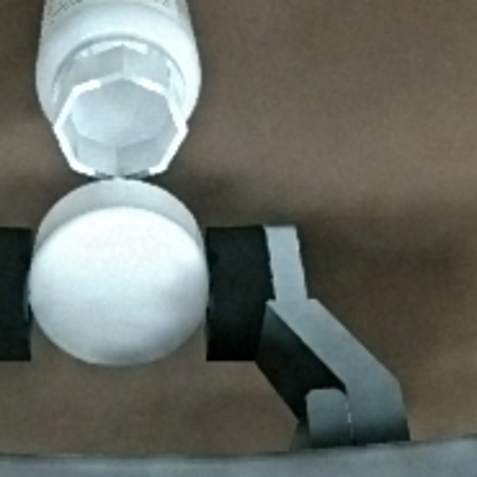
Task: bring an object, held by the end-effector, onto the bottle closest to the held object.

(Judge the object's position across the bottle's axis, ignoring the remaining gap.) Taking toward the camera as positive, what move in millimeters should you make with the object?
15.7 mm
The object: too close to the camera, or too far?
Too far
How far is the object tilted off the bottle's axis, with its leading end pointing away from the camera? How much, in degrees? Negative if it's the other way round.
13.5
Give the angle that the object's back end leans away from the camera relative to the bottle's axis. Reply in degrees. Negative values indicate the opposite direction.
-13.5
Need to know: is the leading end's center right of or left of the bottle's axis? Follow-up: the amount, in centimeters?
0.10 cm left
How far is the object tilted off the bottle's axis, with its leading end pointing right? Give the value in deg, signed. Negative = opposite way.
0.3
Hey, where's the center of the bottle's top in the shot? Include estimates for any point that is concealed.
(120, 130)
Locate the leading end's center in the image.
(118, 256)
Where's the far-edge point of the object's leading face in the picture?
(121, 328)
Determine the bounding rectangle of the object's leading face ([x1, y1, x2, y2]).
[34, 178, 203, 327]
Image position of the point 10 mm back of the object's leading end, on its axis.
(119, 281)
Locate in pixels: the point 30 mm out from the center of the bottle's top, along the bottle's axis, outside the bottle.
(124, 229)
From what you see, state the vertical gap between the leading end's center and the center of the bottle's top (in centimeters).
1.71
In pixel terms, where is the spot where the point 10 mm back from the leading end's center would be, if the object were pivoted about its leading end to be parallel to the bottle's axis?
(120, 293)
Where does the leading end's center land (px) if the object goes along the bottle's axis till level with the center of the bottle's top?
(117, 200)
